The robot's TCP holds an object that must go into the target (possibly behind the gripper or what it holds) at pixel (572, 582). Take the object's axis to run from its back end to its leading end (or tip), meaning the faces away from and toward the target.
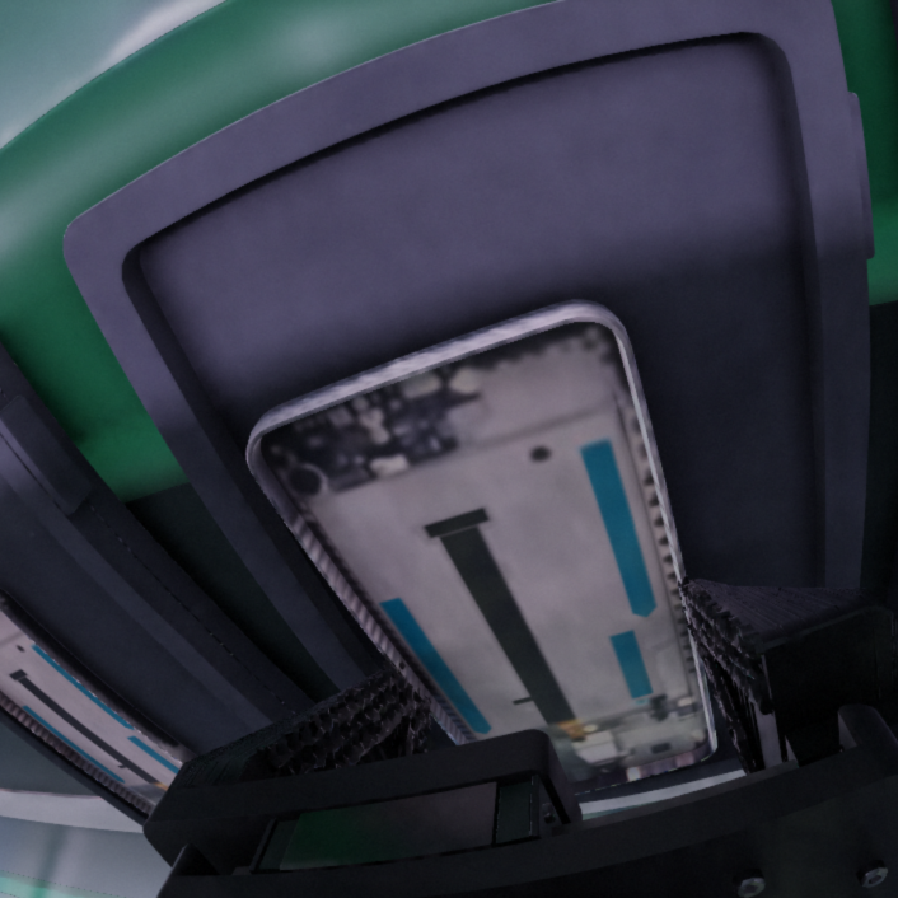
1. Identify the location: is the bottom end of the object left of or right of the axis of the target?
left

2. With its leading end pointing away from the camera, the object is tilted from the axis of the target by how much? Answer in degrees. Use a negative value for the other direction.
-1

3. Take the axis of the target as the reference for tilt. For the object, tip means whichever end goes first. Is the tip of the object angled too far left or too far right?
Too far left

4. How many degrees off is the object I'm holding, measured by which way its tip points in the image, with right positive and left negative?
-3°

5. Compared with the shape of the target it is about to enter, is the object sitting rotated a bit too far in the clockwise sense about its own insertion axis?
No

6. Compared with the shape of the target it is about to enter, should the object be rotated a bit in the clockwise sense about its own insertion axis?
Yes

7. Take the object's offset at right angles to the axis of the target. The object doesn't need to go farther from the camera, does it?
No, it doesn't.

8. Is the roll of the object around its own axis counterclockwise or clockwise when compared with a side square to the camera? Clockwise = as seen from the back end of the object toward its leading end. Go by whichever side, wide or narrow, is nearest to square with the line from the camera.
counterclockwise

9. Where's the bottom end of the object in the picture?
(543,631)

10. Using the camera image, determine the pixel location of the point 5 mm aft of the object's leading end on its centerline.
(545,646)

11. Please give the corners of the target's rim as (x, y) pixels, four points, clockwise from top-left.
(102,253), (790,24), (813,737), (469,806)

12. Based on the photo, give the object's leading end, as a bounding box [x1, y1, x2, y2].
[238, 283, 714, 790]

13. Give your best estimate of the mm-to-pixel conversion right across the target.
3.9

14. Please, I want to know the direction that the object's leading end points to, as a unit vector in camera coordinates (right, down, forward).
[-0.08, -0.60, 0.80]

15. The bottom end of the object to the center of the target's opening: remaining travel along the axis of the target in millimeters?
6.2 mm

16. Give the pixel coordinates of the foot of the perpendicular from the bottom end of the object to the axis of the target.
(574,599)

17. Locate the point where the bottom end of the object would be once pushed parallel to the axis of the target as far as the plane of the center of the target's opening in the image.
(542,614)
